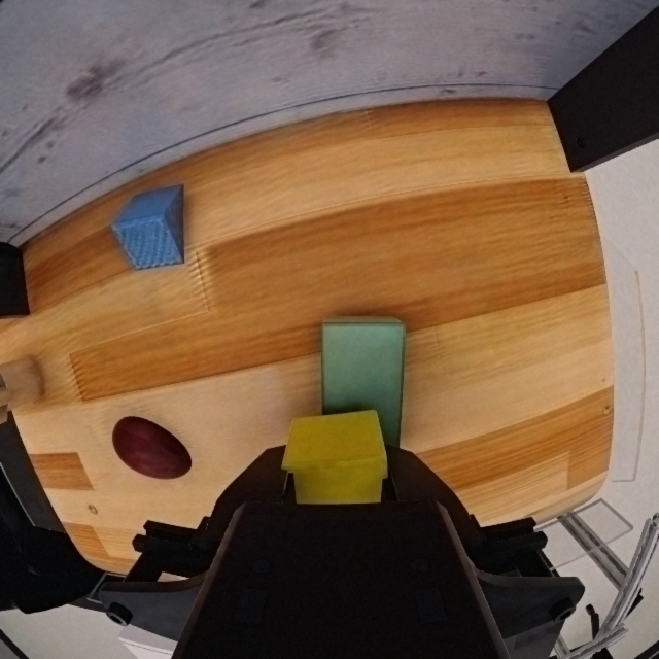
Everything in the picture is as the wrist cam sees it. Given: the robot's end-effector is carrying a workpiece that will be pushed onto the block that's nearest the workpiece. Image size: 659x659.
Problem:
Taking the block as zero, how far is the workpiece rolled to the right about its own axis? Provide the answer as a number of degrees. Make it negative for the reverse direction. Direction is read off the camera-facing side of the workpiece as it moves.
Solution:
-7

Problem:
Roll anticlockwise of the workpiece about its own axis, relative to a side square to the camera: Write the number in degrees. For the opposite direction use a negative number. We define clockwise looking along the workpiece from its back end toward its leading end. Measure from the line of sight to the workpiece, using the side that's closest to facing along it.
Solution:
7

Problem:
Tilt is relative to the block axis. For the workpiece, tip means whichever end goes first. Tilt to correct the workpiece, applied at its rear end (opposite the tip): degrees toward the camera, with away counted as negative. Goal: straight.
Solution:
8°

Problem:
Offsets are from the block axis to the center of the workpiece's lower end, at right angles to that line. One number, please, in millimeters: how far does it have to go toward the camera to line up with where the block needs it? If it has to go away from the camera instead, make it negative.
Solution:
+13.8 mm

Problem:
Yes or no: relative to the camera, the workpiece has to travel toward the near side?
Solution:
Yes

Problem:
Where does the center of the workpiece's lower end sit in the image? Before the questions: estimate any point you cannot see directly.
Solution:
x=339, y=447

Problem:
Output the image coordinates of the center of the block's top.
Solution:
x=362, y=406

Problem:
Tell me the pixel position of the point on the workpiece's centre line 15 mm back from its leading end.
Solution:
x=339, y=473

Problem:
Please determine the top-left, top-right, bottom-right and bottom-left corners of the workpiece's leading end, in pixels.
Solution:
x=292, y=416, x=376, y=407, x=381, y=473, x=306, y=481

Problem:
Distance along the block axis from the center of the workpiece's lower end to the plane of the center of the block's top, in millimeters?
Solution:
4.3 mm

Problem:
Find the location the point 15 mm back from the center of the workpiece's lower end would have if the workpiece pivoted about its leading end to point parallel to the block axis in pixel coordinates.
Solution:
x=338, y=468

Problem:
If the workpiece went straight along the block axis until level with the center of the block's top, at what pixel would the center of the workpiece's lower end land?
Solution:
x=339, y=442

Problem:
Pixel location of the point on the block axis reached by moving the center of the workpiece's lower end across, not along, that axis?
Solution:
x=363, y=410
